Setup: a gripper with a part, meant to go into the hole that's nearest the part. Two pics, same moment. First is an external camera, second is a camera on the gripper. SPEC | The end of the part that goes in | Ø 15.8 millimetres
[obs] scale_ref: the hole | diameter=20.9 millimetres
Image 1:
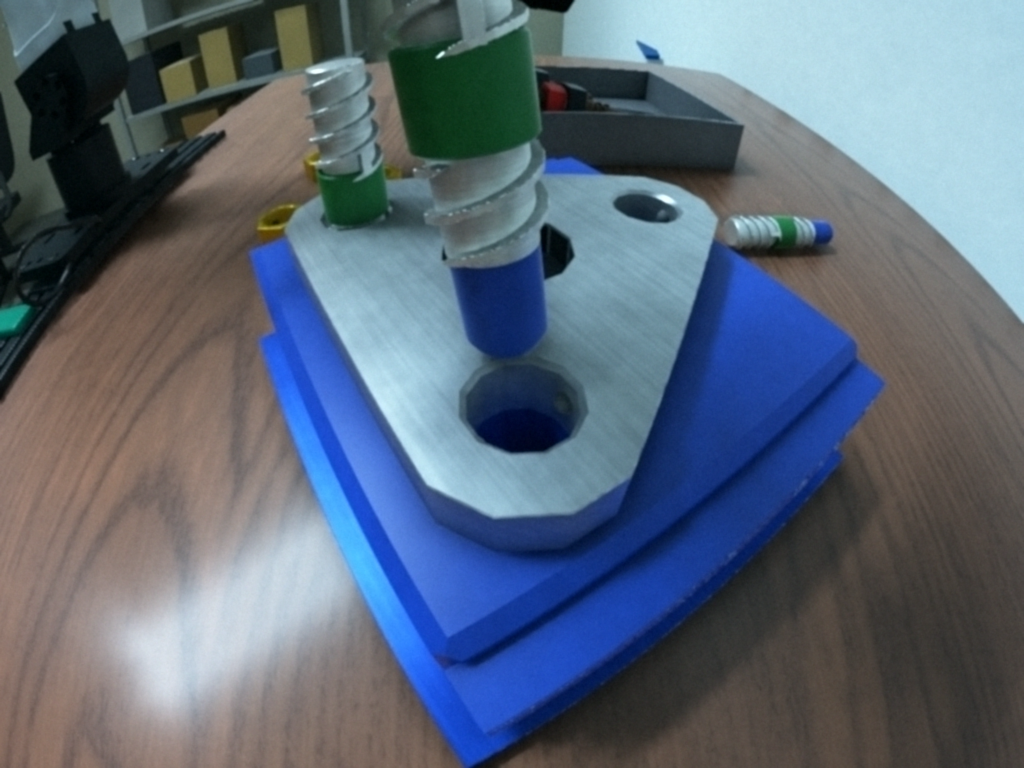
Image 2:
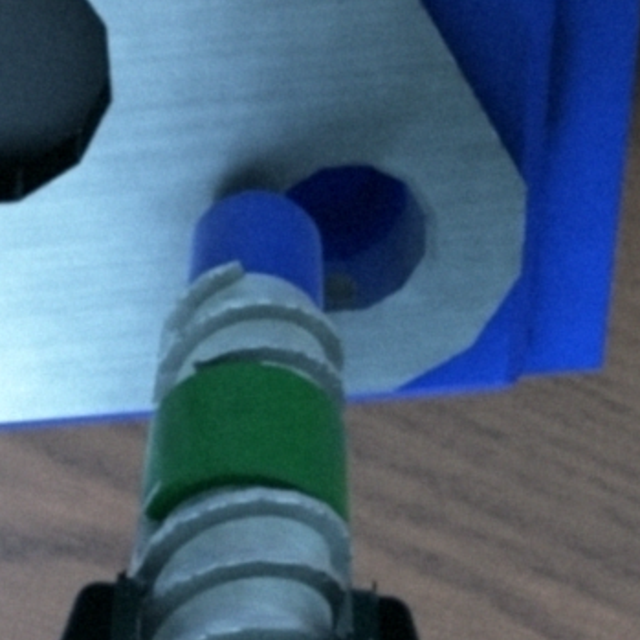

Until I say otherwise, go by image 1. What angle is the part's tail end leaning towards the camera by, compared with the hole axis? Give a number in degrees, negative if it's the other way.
-3

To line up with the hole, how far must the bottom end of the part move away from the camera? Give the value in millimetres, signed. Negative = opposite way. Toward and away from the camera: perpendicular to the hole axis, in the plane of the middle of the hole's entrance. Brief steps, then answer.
Image 1: leading end at (508, 337), hole at (523, 401)
Image 2: leading end at (256, 235), hole at (346, 244)
Let g be the gap along the axis, d the offset away from image 1's camera, and s the offset to the right in image 1
s ≈ -3.0 mm
In image 1 it looks 12.1 mm out along the axis: 0.64 g + 0.76 d + 0.02 s = 12.1
In image 2 it looks -4.6 mm out along the axis: 0.49 g - 0.68 d - 0.55 s = -4.6
Solving: g = 4.4 mm, d = 12.3 mm
So: -12.3

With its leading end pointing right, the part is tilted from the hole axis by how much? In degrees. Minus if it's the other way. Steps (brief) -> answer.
Leading end at (508, 337)
50 mm back along its center line: (462, 68)
If it were straight, that would be at (510, 67)
The difference has a component of 48.8 px left
At about 7.25 px/mm, that's 48.8 / 7.25 = 6.7 mm
Its tail end leans asin(6.7 / 50) = 8° that way, so its leading end points right
So: 8
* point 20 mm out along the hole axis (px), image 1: (526, 315)
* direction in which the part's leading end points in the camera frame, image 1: [0.12, 0.71, 0.69]
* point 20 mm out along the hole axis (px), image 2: (372, 325)
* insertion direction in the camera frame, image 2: [-0.10, -0.51, 0.85]
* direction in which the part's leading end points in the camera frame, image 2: [0.02, -0.58, 0.81]
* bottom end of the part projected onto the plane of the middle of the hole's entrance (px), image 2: (252, 219)
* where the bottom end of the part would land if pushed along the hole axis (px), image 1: (508, 353)

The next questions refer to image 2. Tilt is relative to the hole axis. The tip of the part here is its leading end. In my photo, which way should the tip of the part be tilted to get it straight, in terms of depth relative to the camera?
Away from the camera
